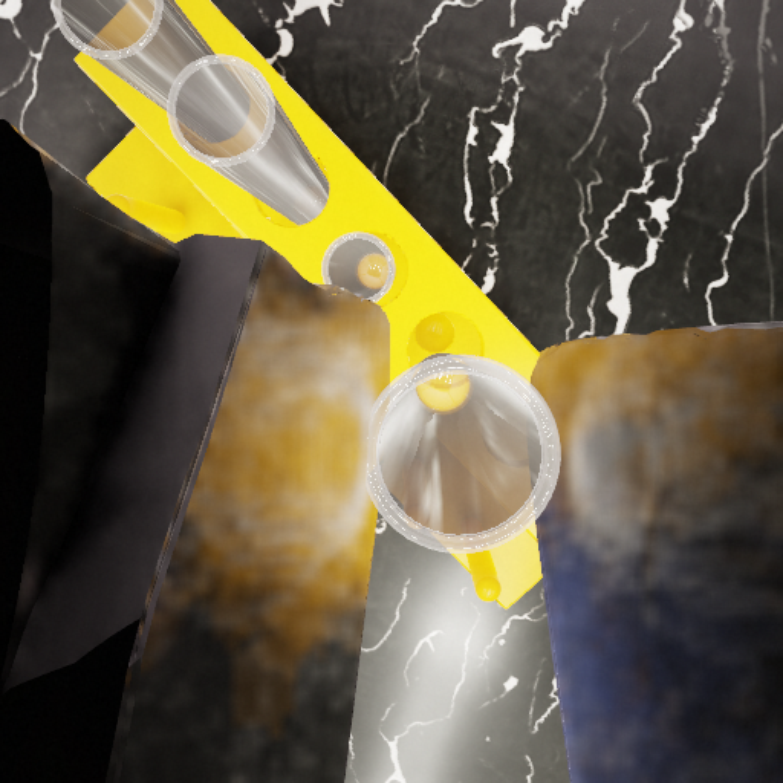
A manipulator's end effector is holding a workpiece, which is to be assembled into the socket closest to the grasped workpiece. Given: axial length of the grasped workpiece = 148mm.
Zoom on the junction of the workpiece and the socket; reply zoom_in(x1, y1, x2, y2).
zoom_in(360, 300, 540, 480)
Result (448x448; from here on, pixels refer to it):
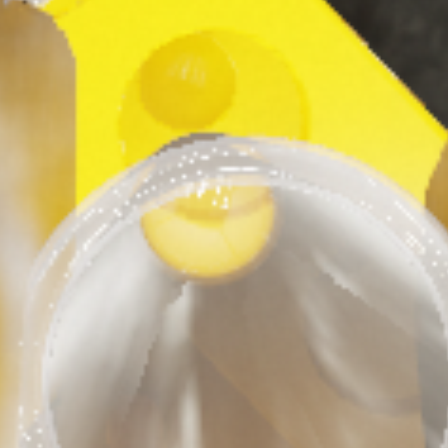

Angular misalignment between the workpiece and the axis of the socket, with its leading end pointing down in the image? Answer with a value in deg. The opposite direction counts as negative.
5

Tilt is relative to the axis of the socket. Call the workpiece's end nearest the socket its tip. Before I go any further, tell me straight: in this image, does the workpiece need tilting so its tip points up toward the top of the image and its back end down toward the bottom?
Yes

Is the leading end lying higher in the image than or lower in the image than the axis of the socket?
Lower

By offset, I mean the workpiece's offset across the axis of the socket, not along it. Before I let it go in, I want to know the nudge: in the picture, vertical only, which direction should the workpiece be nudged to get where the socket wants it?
Up

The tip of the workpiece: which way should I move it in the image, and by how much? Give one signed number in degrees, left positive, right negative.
2°
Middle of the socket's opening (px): (213, 125)
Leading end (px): (206, 206)
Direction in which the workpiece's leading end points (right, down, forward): [0.05, -0.05, 1.00]
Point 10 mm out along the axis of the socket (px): (218, 132)
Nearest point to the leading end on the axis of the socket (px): (231, 154)
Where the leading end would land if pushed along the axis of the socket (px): (191, 170)
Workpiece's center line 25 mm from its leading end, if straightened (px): (219, 241)
